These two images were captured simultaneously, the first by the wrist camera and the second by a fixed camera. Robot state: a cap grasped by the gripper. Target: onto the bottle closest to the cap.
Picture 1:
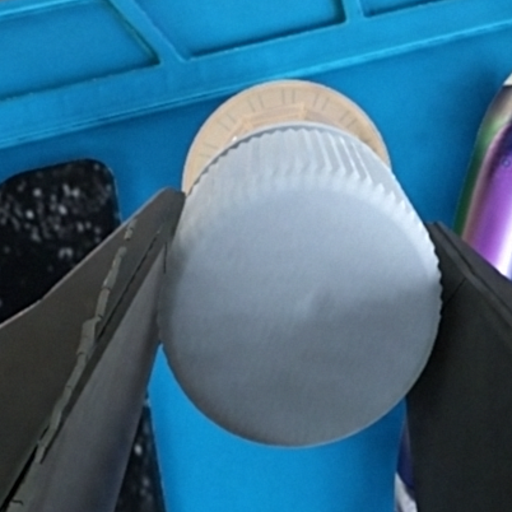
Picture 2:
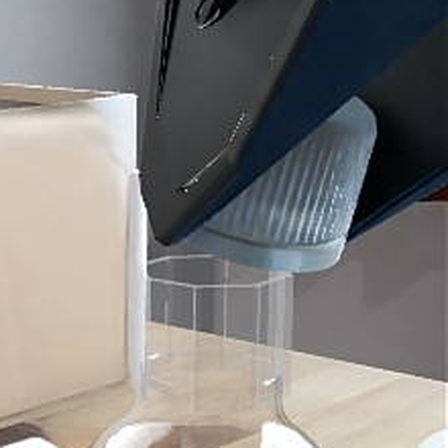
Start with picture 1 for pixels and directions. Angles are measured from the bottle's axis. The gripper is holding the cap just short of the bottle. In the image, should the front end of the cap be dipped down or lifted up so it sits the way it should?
down
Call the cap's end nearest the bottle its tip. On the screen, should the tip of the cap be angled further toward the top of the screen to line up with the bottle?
No
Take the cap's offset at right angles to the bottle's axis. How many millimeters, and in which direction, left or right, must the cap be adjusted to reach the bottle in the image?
1.0 mm, left
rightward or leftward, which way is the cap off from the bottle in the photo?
rightward
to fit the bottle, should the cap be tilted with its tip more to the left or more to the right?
right
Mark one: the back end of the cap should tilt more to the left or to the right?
left
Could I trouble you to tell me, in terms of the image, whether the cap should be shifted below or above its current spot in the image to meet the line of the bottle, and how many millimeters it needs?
Above, 6.1 mm
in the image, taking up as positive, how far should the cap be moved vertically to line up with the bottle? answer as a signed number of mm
+6.1 mm
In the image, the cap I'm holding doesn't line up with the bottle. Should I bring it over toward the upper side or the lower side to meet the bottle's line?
upper
